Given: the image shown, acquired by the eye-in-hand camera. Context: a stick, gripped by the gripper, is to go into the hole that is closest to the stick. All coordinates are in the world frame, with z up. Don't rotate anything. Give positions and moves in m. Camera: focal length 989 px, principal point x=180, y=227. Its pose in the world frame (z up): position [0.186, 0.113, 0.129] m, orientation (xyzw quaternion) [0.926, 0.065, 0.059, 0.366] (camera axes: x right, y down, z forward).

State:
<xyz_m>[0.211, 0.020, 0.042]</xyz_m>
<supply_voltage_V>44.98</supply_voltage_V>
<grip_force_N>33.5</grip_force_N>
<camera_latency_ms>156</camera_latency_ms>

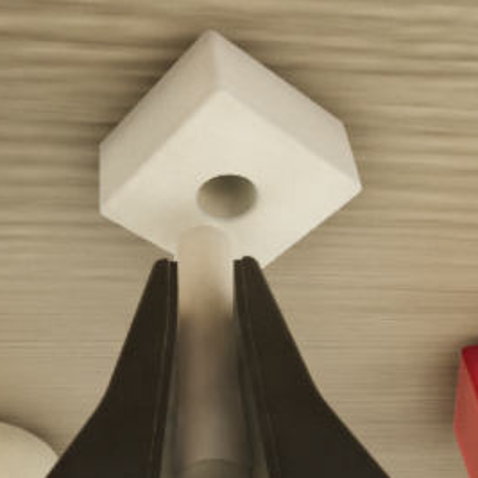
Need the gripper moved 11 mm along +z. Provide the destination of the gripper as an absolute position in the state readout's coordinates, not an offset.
[0.211, 0.020, 0.053]

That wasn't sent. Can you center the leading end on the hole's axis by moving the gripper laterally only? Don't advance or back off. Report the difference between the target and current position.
[0.003, 0.005, 0.000]

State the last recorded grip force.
33.5 N
